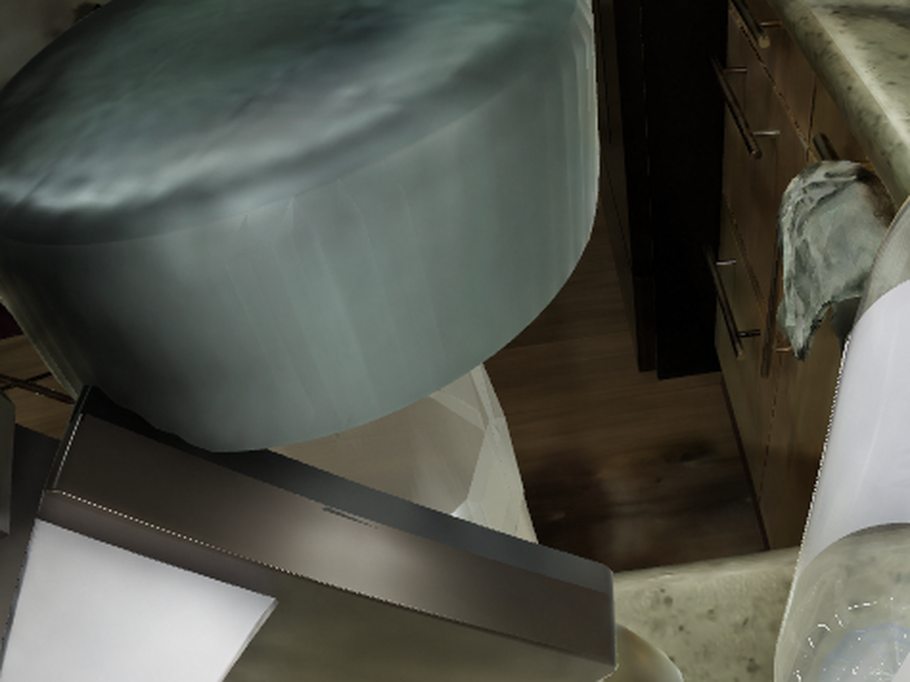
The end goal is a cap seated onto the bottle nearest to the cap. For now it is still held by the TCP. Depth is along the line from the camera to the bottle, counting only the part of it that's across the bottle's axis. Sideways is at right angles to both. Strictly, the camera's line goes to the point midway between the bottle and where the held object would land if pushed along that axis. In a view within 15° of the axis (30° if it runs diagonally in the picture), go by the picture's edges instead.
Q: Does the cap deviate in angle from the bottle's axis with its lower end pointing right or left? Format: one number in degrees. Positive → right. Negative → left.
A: -1

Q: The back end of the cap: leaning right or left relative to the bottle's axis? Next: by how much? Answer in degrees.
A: 1 deg right

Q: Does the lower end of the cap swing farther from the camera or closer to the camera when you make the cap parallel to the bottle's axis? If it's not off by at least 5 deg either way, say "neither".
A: neither

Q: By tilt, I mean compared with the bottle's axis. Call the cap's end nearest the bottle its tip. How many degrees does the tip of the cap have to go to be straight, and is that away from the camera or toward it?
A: 2°, toward the camera

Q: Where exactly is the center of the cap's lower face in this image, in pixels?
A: (306, 218)

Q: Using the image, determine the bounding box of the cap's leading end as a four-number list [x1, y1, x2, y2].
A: [48, 72, 598, 455]

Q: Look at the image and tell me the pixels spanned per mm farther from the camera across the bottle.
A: 8.0

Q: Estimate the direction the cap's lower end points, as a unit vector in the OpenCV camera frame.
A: [0.02, 0.58, 0.82]

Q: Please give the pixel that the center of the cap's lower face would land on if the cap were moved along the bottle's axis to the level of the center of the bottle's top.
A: (392, 432)

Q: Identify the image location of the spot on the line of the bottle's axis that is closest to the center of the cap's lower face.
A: (211, 239)

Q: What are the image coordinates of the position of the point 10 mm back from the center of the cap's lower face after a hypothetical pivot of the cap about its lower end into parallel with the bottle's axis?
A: (263, 100)
